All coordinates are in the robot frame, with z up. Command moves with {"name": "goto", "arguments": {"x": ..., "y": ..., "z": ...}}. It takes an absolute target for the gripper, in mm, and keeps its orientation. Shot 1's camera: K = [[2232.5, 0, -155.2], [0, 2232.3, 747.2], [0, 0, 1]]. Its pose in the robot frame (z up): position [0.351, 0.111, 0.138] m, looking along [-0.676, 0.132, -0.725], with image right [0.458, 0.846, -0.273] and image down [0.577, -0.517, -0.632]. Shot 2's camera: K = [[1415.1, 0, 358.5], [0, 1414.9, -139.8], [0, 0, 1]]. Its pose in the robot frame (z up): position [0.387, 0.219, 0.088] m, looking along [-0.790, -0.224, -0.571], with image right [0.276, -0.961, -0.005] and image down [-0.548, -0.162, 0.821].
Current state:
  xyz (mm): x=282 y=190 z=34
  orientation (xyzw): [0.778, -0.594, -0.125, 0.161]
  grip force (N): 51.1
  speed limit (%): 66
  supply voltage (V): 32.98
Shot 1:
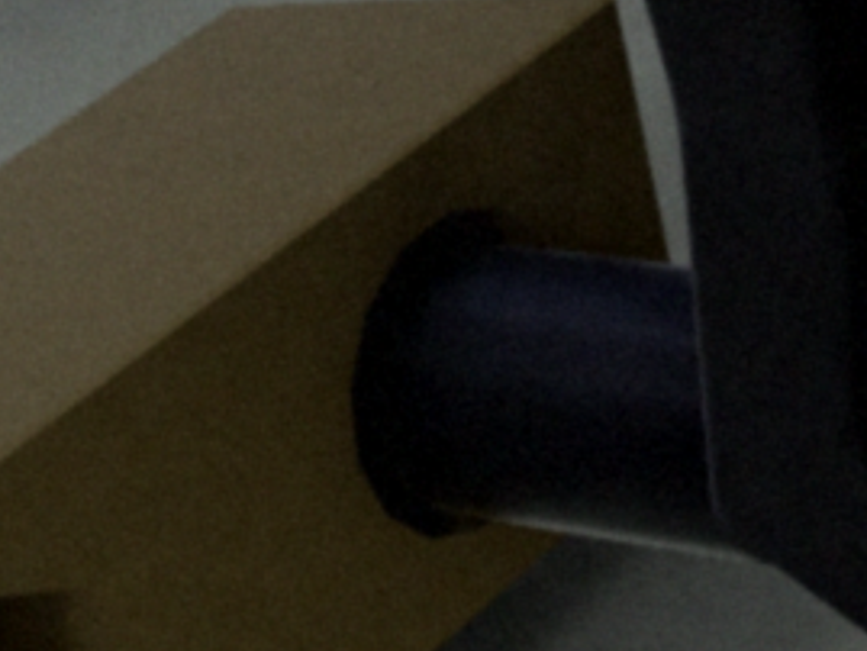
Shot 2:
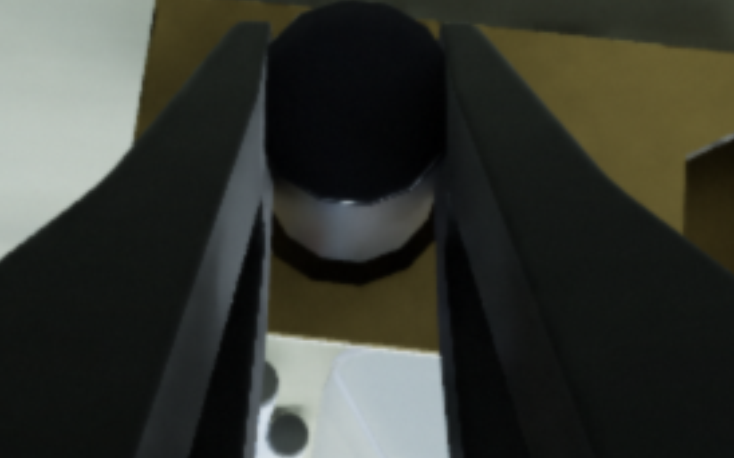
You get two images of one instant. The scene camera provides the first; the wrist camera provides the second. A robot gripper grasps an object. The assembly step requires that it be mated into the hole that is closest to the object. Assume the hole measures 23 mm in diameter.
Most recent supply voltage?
32.98 V
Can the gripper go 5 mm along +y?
{"name": "goto", "arguments": {"x": 282, "y": 195, "z": 34}}
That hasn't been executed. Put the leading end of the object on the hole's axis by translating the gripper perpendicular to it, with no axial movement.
{"name": "goto", "arguments": {"x": 282, "y": 190, "z": 34}}
